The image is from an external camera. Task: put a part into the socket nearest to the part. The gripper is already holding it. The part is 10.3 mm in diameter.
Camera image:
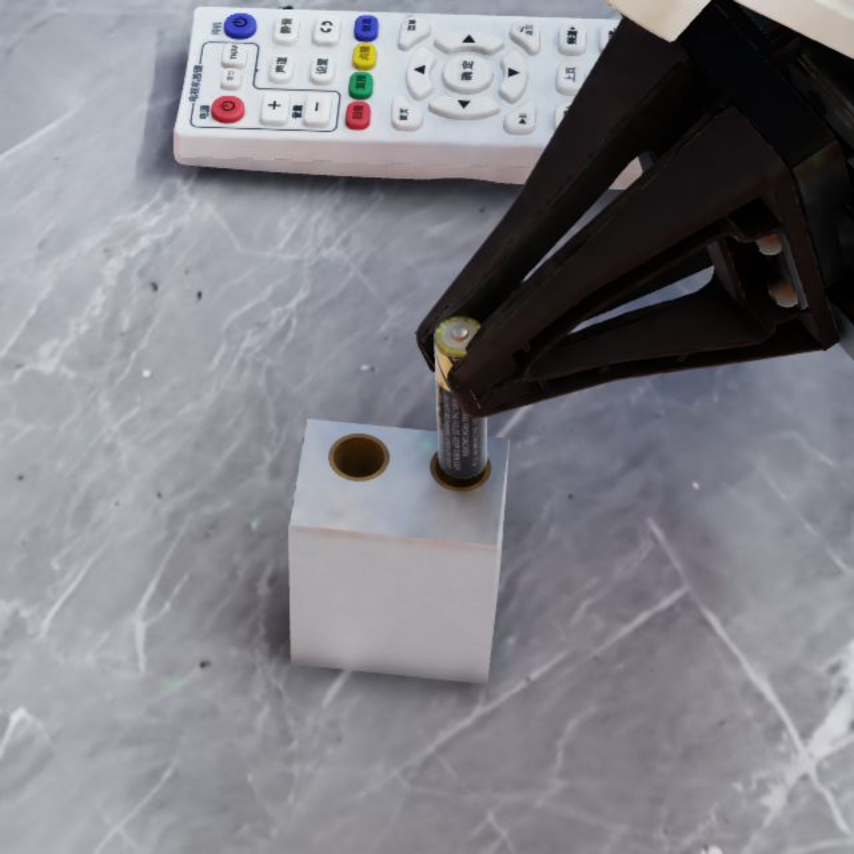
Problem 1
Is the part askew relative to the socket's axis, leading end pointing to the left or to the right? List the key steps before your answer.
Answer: Leading end at (463, 460)
30 mm back along its center line: (460, 374)
If it were straight, that would be at (468, 369)
The difference has a component of 7.1 px to the left
At about 4.92 px/mm, that's 7.1 / 4.92 = 1.4 mm
Its tail end leans asin(1.4 / 30) = 3° that way, so its leading end points to the right
Answer: right
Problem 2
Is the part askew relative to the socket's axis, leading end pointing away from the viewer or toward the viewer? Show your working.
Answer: Leading end at (463, 460)
30 mm back along its center line: (460, 374)
If it were straight, that would be at (468, 369)
The difference has a component of 5.3 px toward the viewer
At about 3.77 px/mm, that's 5.3 / 3.77 = 1.4 mm
Its tail end leans asin(1.4 / 30) = 3° that way, so its leading end points away from the viewer
Answer: away
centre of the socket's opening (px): (460, 467)
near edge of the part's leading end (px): (461, 480)
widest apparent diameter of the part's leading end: 49 px
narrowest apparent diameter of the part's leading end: 39 px
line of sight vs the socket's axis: 38°
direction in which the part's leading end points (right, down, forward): [0.03, 0.59, 0.81]
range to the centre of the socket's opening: 62.5 cm
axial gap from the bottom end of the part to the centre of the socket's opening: 2.4 mm
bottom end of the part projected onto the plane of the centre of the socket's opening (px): (462, 467)
